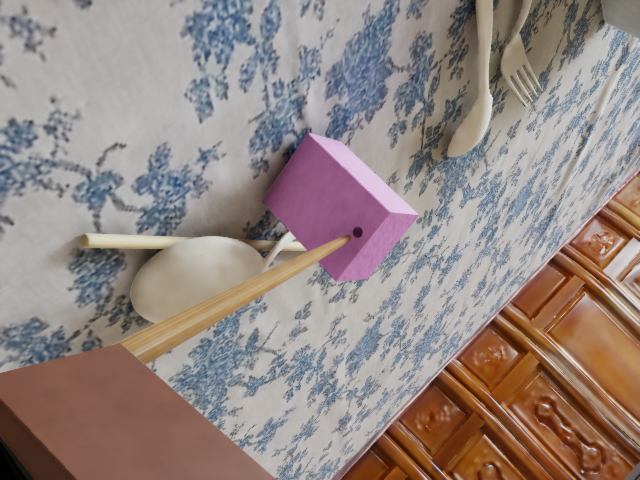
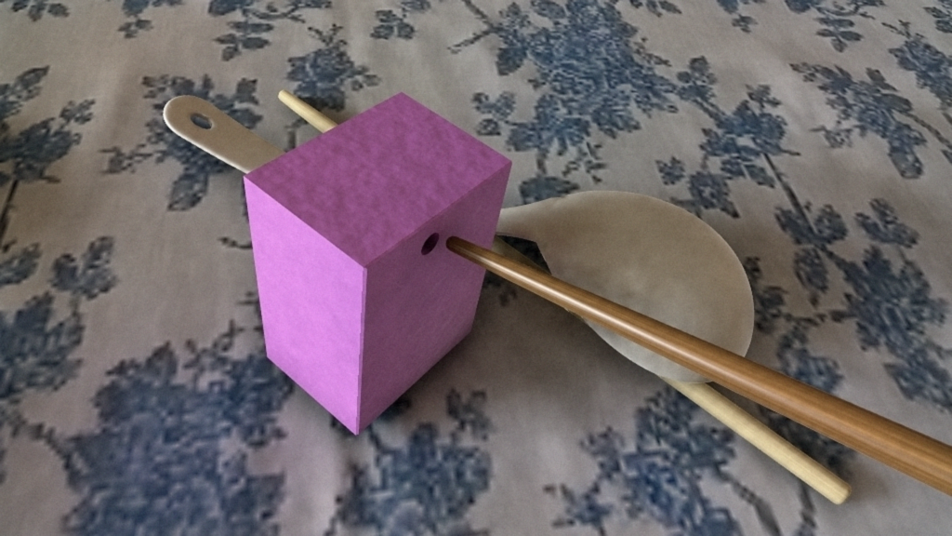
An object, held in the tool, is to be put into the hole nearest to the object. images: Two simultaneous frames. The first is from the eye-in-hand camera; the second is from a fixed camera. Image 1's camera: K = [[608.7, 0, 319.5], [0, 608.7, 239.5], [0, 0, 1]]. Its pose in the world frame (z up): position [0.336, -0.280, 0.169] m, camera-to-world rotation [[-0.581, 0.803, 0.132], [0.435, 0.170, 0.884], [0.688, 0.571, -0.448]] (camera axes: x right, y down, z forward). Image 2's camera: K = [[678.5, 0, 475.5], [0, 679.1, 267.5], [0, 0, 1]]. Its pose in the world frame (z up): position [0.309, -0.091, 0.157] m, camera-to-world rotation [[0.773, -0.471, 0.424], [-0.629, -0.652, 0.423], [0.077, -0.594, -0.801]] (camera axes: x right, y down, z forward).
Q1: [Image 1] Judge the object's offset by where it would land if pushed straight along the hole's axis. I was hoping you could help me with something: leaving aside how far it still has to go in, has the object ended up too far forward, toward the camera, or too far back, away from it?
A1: back

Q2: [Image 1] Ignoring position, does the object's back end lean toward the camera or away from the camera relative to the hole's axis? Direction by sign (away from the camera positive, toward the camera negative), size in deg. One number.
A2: -14
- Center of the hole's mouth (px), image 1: [357, 232]
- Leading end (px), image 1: [348, 237]
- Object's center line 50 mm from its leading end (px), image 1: [312, 256]
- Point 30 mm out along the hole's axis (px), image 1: [322, 231]
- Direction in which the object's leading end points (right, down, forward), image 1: [0.32, -0.15, 0.94]
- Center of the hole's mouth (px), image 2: [430, 243]
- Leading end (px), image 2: [449, 241]
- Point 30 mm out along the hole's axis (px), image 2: [557, 334]
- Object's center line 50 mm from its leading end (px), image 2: [686, 349]
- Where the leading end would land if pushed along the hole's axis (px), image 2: [443, 237]
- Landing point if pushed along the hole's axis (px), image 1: [350, 237]

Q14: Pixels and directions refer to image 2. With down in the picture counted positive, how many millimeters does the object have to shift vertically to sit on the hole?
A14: 2.5 mm

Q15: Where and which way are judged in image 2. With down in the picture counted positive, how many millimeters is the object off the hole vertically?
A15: -2.5 mm
